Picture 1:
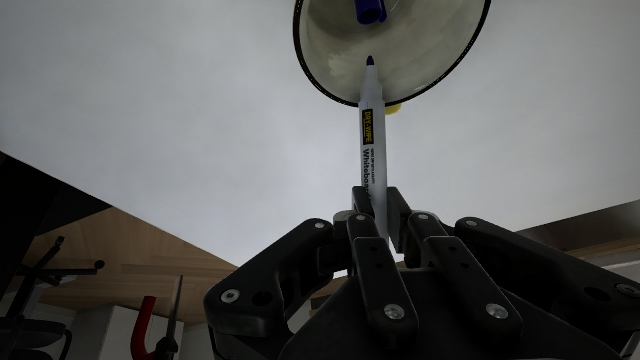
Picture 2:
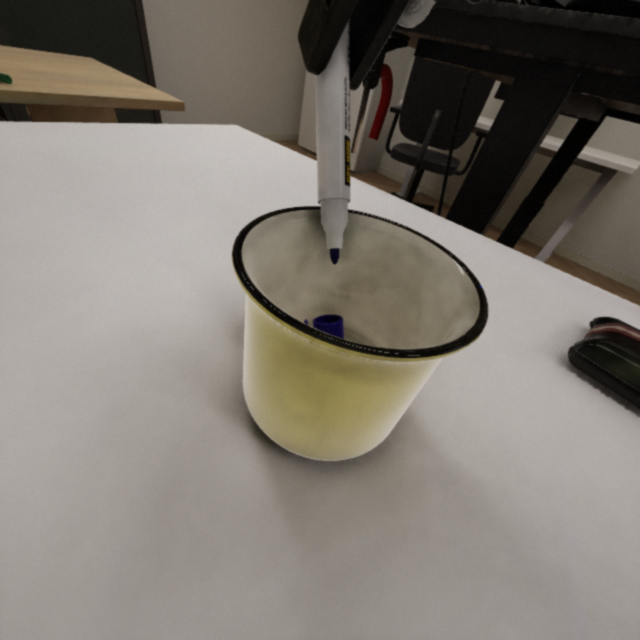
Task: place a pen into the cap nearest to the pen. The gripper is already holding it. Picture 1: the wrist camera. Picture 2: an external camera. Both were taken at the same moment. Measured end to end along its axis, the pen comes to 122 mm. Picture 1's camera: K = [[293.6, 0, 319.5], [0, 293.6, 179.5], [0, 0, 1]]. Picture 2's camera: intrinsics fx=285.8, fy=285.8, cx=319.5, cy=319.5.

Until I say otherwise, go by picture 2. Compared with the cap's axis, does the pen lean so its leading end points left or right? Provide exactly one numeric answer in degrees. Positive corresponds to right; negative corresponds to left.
-4

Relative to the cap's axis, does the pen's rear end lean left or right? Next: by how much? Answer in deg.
Right, 4 deg

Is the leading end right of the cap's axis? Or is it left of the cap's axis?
Right

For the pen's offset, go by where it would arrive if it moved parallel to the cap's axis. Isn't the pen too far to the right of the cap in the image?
Yes

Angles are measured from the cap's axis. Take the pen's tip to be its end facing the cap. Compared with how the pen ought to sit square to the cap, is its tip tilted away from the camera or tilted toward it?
Toward it

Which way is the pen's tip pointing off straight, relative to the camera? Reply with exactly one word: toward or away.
toward

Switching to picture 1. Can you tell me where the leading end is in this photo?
(369, 55)

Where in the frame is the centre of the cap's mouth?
(369, 16)

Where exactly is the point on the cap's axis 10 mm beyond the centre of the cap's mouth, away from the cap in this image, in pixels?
(372, 31)

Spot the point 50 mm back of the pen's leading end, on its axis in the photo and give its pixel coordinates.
(372, 139)

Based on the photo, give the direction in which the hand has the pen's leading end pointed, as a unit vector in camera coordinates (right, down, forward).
[-0.02, -1.00, 0.06]

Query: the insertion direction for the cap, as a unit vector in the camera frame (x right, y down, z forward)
[-0.15, -0.98, 0.14]

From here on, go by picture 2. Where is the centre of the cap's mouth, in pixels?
(327, 319)

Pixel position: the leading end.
(334, 264)

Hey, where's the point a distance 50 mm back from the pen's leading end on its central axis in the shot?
(333, 151)

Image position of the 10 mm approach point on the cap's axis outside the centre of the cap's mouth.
(326, 299)

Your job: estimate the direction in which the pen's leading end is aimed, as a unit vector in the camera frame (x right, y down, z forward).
[0.02, 0.98, 0.18]

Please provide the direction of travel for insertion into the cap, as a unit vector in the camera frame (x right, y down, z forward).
[0.09, 0.95, 0.31]

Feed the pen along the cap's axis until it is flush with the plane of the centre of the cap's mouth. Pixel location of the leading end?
(338, 317)

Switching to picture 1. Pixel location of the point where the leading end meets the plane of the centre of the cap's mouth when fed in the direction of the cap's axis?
(362, 14)

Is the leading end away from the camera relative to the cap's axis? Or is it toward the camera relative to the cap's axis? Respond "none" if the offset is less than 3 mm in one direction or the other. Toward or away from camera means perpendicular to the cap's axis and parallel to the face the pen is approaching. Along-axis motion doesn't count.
Toward

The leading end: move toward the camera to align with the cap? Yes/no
No
